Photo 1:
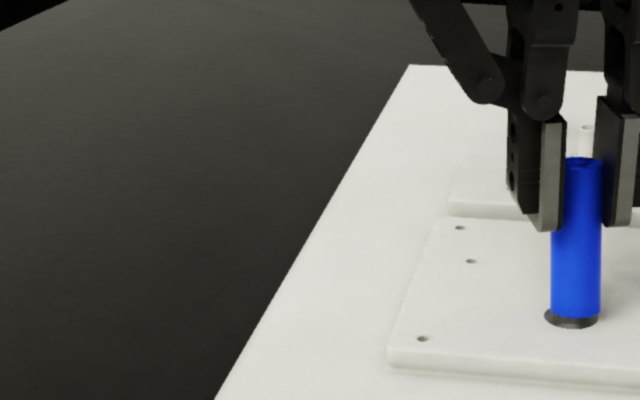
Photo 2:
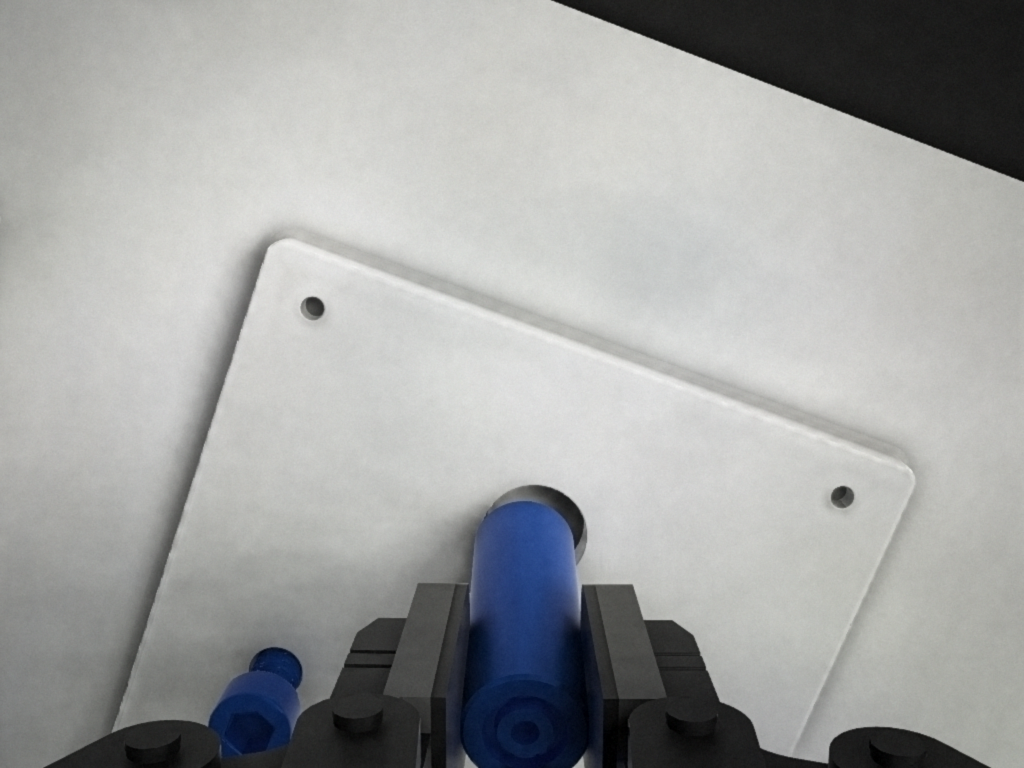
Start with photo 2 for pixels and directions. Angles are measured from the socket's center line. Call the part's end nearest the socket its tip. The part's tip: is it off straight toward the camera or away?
Toward, by 8°.
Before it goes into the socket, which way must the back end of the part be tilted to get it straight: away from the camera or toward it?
The back end must be tilted 8° toward the camera.
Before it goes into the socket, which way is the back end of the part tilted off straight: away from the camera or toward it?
The back end is tilted 8° away from the camera.
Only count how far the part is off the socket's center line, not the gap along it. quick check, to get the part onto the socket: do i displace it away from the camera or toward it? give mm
toward the camera, 0.9 mm
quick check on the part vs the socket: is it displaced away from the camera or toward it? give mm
away from the camera, 0.9 mm
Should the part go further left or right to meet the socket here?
right
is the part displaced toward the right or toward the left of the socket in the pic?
toward the left
